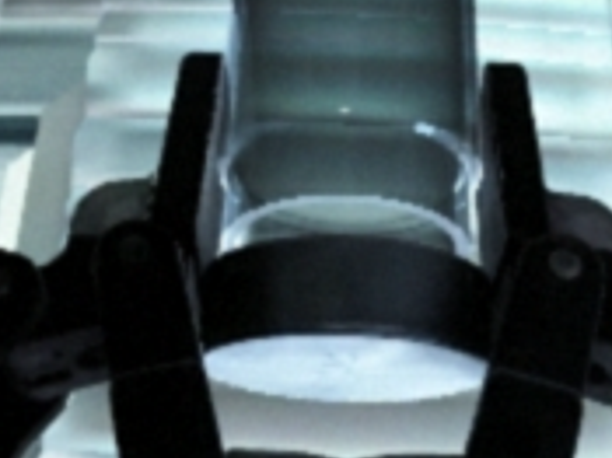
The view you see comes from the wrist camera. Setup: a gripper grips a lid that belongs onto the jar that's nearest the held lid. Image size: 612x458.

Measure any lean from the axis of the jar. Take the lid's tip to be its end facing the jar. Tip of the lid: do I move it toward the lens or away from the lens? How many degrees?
Away from the lens, 5°
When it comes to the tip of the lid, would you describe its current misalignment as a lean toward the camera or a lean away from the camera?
Toward
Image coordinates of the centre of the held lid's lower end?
(347, 286)
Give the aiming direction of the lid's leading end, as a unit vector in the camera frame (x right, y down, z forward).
[0.04, -0.96, 0.27]
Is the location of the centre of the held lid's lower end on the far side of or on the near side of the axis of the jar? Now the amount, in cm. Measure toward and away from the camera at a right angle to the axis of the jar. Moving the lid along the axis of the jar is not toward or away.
0.09 cm to the far side
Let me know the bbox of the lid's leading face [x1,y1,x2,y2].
[201, 233, 493, 326]
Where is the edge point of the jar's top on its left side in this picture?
(220, 249)
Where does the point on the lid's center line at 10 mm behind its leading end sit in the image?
(344, 349)
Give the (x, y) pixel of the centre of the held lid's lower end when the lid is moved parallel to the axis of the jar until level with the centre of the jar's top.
(348, 255)
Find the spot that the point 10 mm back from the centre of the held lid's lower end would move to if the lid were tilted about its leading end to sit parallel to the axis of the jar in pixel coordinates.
(345, 347)
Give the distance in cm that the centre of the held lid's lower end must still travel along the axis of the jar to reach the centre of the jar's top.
0.51 cm
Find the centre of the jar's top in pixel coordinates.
(345, 253)
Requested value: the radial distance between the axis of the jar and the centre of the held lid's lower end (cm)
0.10
